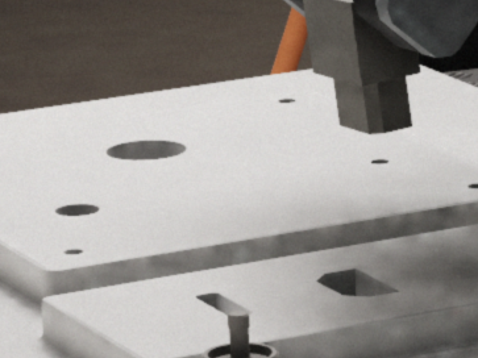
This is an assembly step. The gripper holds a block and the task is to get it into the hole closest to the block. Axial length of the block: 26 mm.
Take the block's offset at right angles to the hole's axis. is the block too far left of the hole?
no
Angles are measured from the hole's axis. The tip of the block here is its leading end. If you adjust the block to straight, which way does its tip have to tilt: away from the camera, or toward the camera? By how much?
Away from the camera, 2 degrees
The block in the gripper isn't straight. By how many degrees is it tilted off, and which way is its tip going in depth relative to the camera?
2°, tip toward the camera
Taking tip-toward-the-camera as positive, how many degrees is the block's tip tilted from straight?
2 degrees
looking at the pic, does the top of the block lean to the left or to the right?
left
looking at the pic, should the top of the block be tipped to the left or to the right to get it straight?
right
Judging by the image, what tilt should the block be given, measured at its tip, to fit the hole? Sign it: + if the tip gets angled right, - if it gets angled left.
-6°
